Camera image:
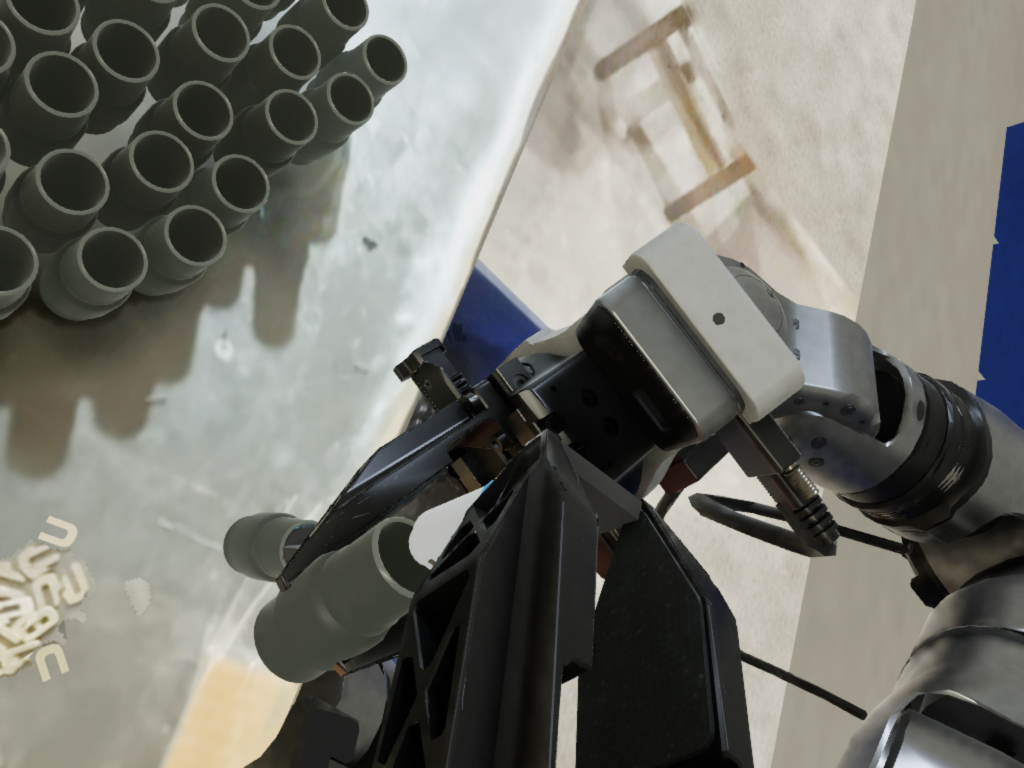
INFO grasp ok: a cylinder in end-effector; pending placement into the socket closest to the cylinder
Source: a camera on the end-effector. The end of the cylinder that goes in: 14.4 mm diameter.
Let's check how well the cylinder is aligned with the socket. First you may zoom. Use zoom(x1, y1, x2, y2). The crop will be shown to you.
zoom(350, 490, 510, 650)
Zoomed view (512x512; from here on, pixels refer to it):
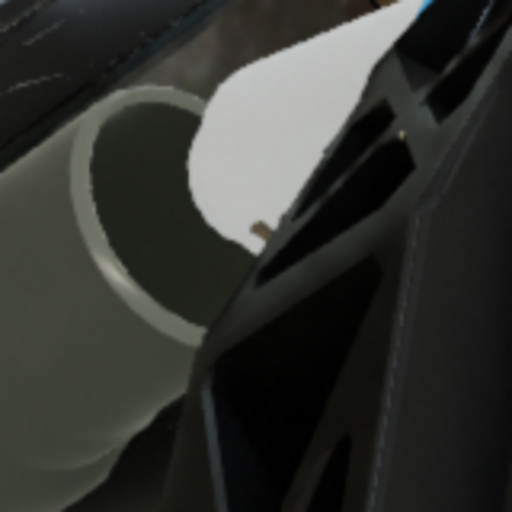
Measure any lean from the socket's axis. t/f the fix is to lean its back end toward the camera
false
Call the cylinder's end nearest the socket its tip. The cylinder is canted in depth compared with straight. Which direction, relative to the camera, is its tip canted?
Away from the camera
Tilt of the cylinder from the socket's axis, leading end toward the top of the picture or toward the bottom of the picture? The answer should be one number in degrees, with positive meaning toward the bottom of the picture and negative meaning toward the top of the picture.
-9.0
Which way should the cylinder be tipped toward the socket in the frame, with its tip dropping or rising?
dropping
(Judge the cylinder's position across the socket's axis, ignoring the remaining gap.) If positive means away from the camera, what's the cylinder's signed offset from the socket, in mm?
+2 mm
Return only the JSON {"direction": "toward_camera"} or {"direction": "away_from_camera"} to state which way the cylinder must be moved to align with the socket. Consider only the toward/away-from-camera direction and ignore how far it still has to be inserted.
{"direction": "toward_camera"}
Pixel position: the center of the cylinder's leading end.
[246, 175]
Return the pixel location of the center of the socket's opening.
[194, 210]
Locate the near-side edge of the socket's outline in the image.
[122, 262]
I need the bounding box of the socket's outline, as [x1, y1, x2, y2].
[91, 97, 292, 328]
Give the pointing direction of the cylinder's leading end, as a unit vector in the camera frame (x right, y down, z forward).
[-0.62, 0.34, 0.71]
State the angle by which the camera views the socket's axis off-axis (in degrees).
48.6°
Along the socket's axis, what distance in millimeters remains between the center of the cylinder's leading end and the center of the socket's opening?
4 mm
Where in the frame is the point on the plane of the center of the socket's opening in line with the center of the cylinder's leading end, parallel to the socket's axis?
[209, 202]
